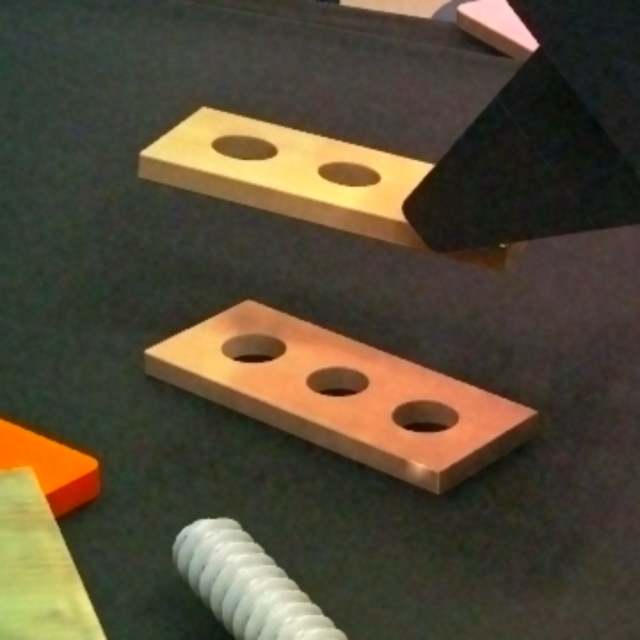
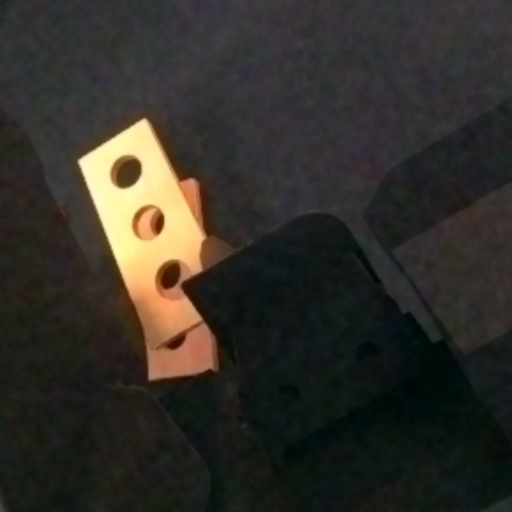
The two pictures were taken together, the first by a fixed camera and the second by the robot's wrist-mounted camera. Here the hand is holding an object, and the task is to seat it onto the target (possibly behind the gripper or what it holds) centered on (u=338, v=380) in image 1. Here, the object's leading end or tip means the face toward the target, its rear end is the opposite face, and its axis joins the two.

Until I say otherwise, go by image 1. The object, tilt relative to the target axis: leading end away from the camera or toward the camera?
Toward
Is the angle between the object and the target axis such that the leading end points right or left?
Left
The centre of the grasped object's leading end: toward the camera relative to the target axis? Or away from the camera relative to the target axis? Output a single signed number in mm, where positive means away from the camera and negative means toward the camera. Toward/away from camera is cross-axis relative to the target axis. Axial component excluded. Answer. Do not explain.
13.6
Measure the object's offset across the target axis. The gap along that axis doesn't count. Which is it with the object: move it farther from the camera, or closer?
Move it closer to the camera, 13.6 mm.
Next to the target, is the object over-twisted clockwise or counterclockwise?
counterclockwise
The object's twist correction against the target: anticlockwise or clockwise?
The twist correction is clockwise.
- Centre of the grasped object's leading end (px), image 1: x=346, y=198
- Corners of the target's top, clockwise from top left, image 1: x=139, y=350, x=248, y=297, x=542, y=411, x=440, y=473
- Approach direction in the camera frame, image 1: [-0.05, 0.88, 0.47]
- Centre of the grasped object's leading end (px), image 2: x=153, y=225
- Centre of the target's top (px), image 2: x=167, y=273
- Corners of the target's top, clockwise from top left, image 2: x=129, y=194, x=194, y=176, x=215, y=372, x=137, y=383
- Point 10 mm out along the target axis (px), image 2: x=154, y=268
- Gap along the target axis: 30.4 mm
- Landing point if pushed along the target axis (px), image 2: x=192, y=246
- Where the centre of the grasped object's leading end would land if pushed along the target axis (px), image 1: x=344, y=346
